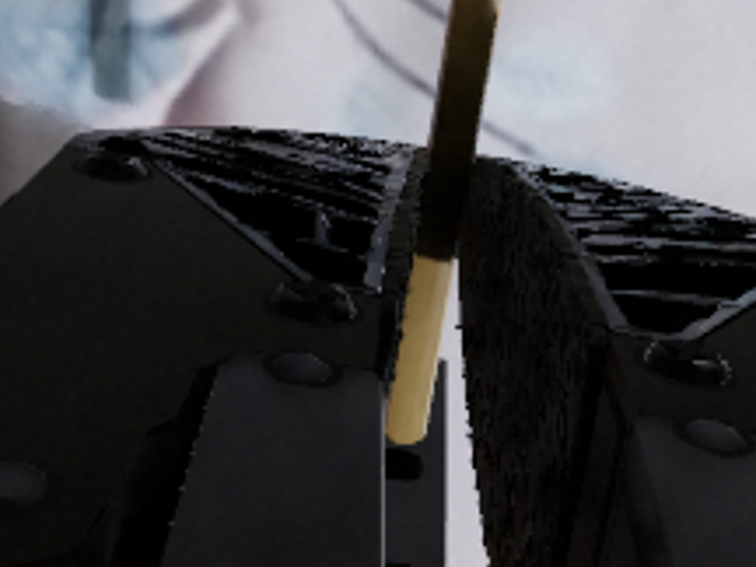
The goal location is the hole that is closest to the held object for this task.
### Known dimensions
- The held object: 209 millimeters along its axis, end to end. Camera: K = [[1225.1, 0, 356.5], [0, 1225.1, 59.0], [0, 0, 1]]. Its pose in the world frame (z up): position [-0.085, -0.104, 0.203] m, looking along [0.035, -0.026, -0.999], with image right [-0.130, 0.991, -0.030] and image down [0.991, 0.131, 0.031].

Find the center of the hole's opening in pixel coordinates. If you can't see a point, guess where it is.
(397, 464)
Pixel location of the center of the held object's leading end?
(401, 435)
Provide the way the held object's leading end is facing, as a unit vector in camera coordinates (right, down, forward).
[-0.15, 0.97, 0.21]
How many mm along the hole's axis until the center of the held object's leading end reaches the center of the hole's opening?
6 mm
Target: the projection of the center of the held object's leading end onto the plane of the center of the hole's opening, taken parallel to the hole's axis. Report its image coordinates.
(395, 481)
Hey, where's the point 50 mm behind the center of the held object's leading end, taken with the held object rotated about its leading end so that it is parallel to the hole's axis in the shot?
(463, 31)
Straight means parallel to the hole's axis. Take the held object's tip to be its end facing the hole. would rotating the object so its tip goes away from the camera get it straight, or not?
yes
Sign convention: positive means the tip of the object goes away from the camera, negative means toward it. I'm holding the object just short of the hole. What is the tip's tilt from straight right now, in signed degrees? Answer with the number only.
-6
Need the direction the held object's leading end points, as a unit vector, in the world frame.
[0.98, -0.02, -0.18]
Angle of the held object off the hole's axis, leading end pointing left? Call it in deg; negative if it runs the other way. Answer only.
1
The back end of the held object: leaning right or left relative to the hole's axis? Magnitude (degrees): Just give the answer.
Right, 1°
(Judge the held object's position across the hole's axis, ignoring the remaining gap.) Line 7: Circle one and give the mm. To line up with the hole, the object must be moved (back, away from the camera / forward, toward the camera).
Back, away from the camera, 3 mm
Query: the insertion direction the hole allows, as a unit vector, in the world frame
[0.96, 0.00, -0.27]
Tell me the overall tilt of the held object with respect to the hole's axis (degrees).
6°
